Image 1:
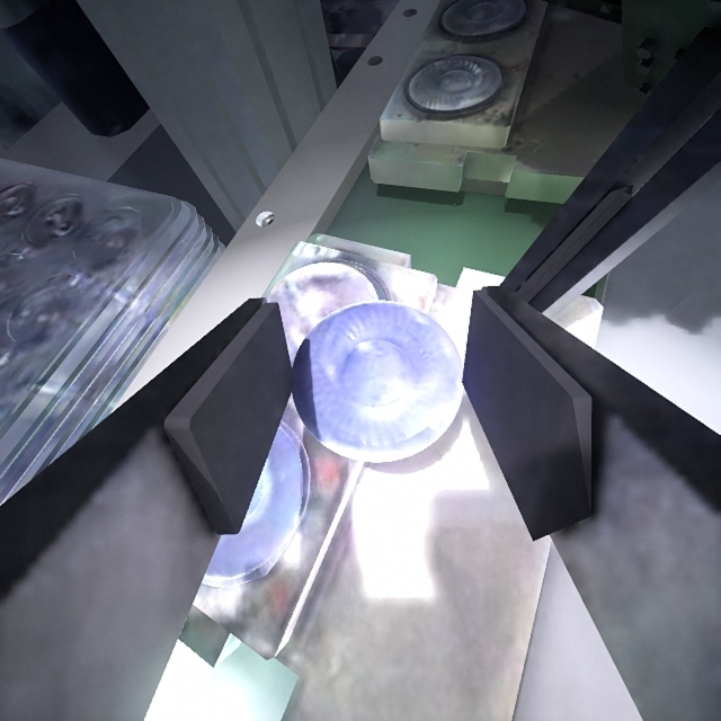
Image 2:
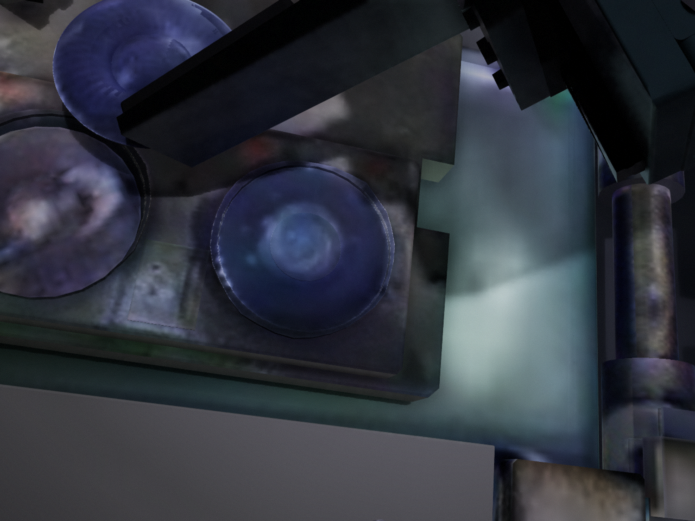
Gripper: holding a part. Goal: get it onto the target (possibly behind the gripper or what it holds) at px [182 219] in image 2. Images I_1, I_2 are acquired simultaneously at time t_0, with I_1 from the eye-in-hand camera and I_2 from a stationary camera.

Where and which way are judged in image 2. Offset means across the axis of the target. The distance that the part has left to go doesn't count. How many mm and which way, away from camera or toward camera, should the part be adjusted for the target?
32.1 mm toward the camera.

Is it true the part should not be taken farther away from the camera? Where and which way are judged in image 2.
Yes

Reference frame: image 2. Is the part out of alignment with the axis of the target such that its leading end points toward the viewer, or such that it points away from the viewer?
toward

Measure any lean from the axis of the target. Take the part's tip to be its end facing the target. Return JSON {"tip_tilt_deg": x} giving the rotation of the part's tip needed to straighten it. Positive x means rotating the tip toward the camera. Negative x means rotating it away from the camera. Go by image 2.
{"tip_tilt_deg": -5}

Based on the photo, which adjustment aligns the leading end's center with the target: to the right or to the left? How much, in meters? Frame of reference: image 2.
0.0057 m right

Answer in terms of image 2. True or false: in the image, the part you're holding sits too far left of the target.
True
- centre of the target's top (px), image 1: x=286, y=395
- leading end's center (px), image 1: x=375, y=372
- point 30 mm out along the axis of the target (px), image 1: x=241, y=361
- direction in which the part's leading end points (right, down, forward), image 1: [0.07, 0.40, 0.91]
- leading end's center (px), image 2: x=153, y=67
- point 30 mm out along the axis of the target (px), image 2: x=183, y=172
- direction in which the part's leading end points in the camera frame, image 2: [-0.19, 0.37, 0.91]
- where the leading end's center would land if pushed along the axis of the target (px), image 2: x=155, y=107
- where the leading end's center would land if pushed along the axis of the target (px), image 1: x=382, y=394

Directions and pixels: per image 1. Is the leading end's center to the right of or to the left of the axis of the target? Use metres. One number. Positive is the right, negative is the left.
0.0326
